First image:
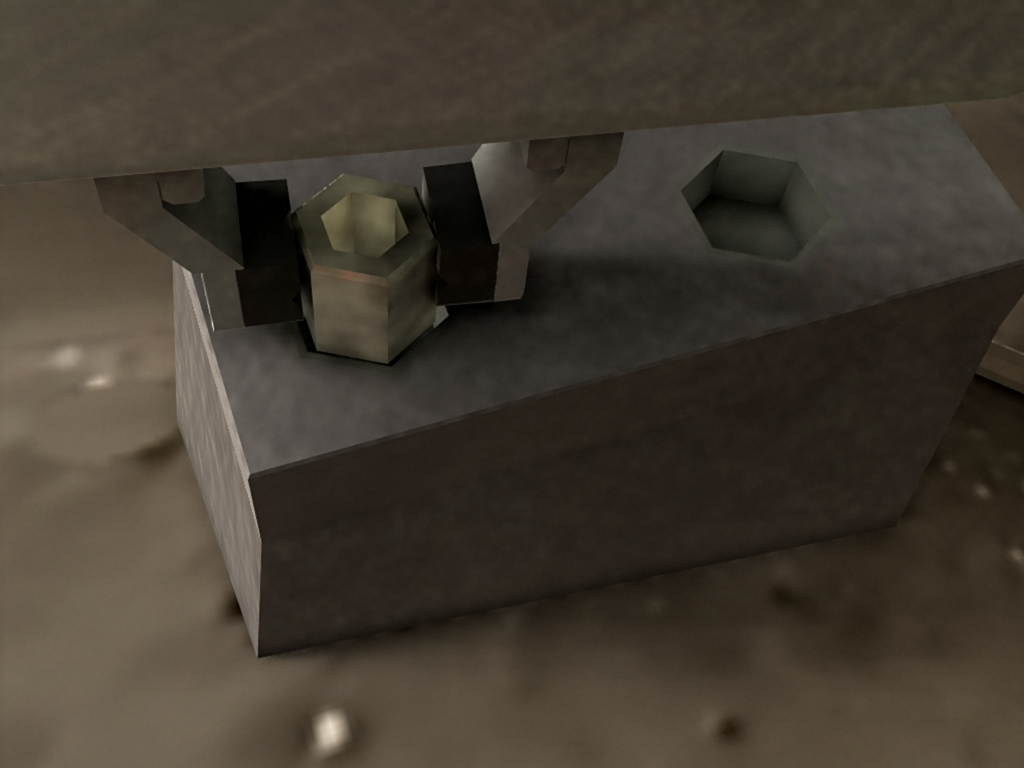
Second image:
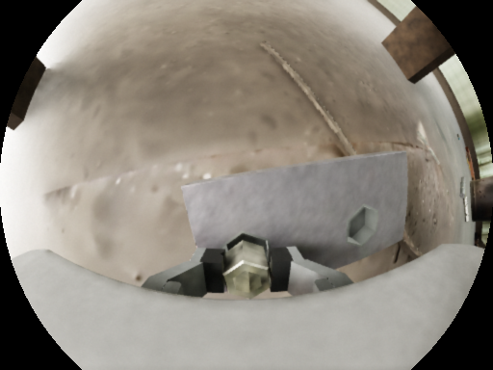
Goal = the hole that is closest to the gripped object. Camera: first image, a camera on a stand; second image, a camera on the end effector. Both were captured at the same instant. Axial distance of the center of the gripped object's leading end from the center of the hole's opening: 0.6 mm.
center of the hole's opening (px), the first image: (366, 300)
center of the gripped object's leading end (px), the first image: (366, 308)
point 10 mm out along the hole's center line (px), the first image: (365, 265)
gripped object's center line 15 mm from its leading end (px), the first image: (365, 252)
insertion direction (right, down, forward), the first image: [-0.08, 0.52, 0.85]
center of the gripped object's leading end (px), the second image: (246, 258)
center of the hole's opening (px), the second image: (246, 255)
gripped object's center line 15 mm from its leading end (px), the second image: (247, 273)
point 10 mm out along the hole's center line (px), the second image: (247, 265)
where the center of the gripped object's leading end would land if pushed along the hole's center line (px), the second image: (246, 258)
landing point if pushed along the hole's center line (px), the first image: (366, 310)
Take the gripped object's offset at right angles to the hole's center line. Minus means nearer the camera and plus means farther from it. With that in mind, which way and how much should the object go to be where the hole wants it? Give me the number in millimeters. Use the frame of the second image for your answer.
-1.9 mm
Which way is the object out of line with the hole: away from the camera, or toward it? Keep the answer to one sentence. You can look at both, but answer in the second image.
It is out of line away from the camera.
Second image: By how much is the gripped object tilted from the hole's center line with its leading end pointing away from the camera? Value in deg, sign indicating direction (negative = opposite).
1
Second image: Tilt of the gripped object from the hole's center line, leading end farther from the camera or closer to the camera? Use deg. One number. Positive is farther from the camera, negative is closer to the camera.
1
